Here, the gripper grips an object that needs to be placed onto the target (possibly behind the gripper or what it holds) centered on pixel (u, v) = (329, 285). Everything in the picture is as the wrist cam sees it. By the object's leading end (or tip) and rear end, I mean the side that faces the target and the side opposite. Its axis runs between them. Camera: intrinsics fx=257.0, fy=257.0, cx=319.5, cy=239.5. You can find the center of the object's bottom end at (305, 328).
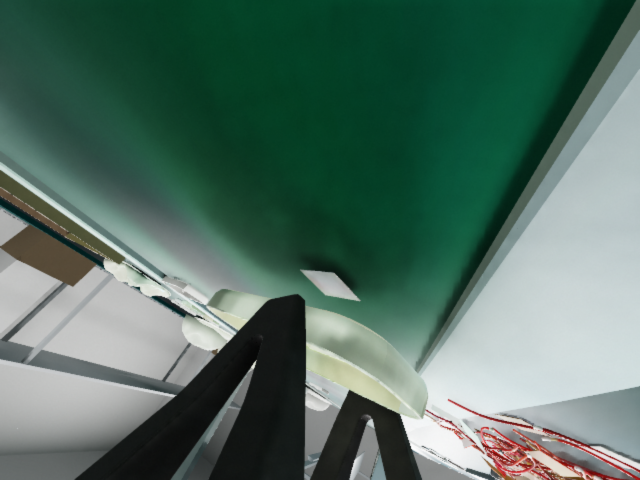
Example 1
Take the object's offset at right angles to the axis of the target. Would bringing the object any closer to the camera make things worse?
Yes

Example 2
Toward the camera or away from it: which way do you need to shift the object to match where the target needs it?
Away

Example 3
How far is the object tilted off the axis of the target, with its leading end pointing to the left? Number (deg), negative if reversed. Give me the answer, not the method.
-1

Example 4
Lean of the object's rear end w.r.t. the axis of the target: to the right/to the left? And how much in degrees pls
left, 1 degree

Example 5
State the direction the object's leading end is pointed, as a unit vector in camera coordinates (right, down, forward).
[0.45, -0.75, 0.48]

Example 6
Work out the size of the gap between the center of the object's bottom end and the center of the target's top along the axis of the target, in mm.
23.3 mm

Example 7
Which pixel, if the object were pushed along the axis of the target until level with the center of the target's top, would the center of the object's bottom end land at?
(328, 282)
